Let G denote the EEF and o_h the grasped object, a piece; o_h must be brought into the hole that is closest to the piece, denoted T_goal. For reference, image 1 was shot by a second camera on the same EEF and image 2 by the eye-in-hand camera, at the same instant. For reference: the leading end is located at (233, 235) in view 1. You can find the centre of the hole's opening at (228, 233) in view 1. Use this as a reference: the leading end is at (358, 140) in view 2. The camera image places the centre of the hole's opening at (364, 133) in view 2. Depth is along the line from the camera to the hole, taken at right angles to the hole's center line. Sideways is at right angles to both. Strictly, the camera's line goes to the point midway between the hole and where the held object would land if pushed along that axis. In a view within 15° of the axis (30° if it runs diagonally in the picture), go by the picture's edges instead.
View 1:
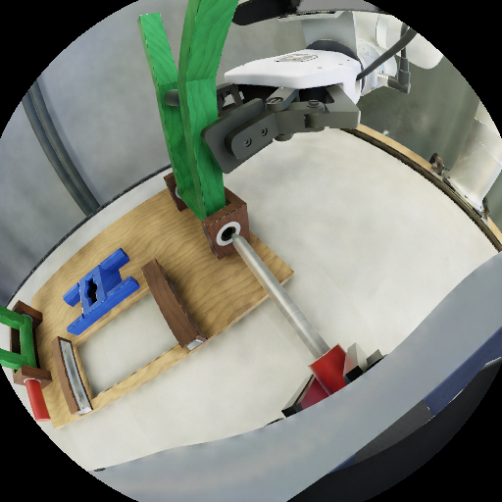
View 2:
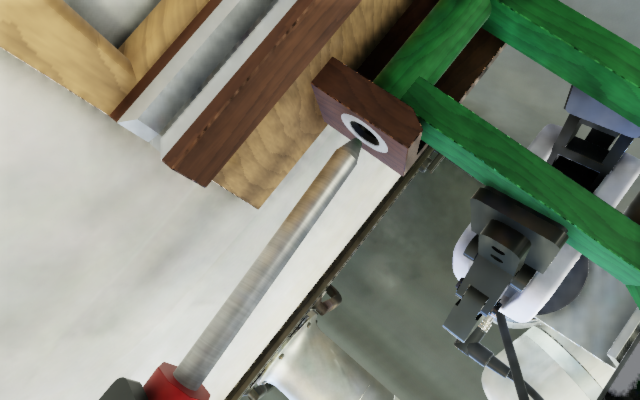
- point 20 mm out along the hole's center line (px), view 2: (329, 176)
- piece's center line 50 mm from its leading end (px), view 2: (276, 254)
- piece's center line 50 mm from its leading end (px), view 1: (273, 287)
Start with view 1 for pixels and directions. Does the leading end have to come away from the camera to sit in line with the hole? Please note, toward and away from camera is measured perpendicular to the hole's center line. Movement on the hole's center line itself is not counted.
no
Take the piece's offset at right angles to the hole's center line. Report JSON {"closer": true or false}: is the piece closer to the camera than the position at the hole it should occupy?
{"closer": false}
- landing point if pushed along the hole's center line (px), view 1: (231, 232)
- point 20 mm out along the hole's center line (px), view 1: (245, 251)
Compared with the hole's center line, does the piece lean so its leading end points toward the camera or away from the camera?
away
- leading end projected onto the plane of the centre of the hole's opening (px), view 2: (363, 134)
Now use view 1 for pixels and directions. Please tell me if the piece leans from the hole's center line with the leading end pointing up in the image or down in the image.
up
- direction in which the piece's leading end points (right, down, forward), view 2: [0.56, -0.79, 0.24]
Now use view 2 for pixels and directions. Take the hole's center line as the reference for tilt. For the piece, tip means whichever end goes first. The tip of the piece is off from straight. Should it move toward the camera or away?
toward
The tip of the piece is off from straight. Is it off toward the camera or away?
away
